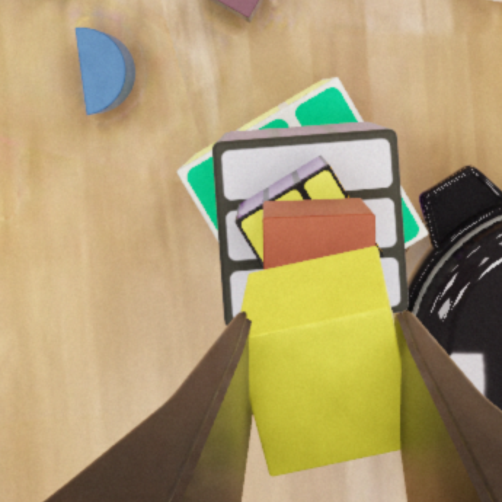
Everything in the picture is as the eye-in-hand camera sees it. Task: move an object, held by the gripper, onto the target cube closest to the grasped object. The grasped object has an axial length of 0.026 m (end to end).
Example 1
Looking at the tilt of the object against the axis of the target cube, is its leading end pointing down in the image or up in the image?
up
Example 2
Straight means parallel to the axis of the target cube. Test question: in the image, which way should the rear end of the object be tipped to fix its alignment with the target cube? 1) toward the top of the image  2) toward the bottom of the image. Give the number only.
1
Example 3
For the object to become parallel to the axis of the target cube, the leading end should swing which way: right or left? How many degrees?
3.7° left
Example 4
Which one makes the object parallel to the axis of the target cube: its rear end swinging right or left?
right
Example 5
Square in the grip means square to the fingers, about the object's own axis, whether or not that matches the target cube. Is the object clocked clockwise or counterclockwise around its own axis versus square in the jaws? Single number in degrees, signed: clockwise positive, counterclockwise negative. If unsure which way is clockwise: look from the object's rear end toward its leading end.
-13.1
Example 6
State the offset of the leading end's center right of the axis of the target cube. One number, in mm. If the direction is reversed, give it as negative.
-0.4
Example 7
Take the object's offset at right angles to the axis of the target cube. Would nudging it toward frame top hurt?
No
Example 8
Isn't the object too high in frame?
No
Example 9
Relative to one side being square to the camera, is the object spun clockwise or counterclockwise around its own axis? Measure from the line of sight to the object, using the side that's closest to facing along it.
counterclockwise
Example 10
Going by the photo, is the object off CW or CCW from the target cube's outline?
It's off 11.5° CCW.
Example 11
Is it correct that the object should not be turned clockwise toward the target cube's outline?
No
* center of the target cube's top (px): [320, 272]
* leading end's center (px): [326, 318]
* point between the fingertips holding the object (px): [318, 326]
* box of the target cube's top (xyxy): [261, 212, 379, 333]
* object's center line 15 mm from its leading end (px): [327, 359]
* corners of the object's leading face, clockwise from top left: [247, 272], [377, 244], [403, 362], [277, 389]
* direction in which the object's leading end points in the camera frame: [-0.02, -0.19, 0.98]
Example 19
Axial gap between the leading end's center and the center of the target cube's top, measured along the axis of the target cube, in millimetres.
Can't tell exactly when looking along the axis: about 14 to 32 mm. A side view would settle it.
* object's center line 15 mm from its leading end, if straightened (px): [333, 344]
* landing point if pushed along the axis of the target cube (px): [318, 287]
